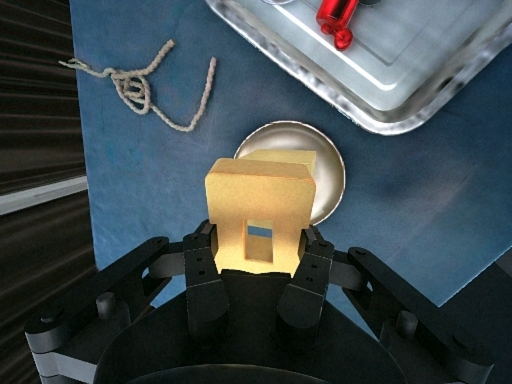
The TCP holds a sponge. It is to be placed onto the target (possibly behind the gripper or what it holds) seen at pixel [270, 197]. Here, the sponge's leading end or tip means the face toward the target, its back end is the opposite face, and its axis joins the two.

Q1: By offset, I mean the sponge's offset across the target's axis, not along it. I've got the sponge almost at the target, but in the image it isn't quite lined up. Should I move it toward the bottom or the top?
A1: top
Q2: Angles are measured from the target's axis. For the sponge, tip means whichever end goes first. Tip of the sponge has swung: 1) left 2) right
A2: 1
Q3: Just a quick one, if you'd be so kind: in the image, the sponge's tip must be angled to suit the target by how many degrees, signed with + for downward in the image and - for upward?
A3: +7°
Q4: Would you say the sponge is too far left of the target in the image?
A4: Yes
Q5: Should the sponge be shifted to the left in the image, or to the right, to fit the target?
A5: It should be shifted to the right.
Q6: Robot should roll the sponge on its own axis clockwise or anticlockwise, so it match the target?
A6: anticlockwise
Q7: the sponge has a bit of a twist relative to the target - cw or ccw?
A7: cw
